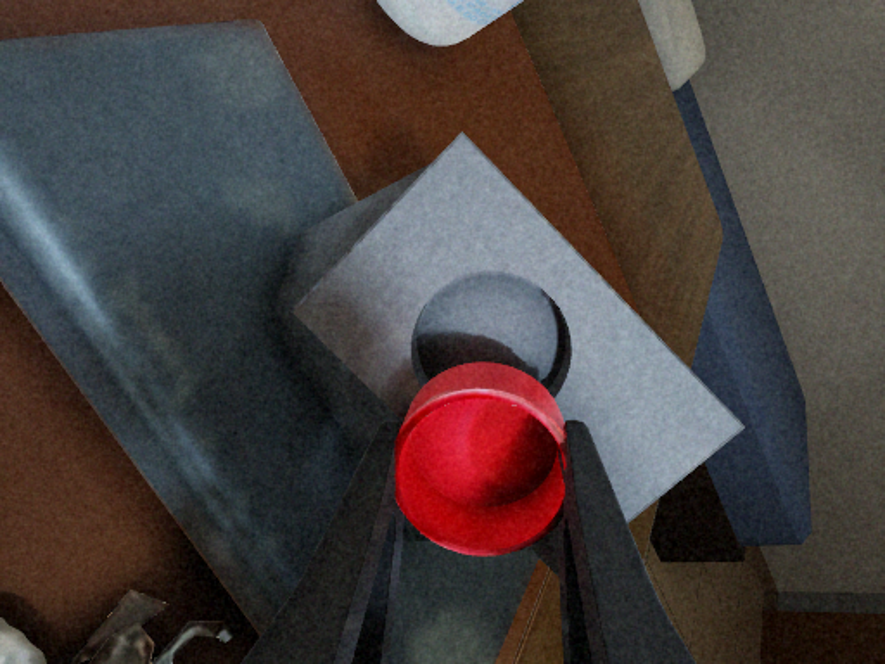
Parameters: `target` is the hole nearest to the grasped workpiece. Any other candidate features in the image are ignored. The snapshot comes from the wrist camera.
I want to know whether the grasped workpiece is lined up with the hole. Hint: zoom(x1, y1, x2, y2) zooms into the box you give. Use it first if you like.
zoom(250, 100, 710, 560)
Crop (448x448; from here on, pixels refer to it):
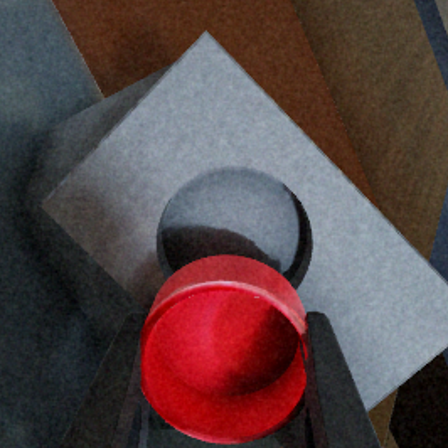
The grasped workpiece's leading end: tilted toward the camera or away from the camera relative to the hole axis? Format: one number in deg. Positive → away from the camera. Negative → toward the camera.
-6
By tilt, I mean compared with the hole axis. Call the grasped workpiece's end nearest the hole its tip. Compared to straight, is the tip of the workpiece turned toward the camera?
Yes
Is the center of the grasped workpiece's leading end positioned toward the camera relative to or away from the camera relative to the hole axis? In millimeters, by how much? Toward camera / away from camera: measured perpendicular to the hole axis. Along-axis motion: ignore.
away, 15.3 mm
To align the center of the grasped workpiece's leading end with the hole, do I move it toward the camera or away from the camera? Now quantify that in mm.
toward, 15.3 mm
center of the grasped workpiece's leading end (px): (227, 327)
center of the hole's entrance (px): (233, 244)
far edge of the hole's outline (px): (230, 319)
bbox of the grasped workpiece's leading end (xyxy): [150, 253, 306, 396]
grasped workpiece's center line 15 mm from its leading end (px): (224, 365)
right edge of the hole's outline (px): (312, 248)
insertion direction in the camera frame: [0.09, -0.18, 0.98]
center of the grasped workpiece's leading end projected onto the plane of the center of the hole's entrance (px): (227, 316)
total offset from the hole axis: 15.3 mm
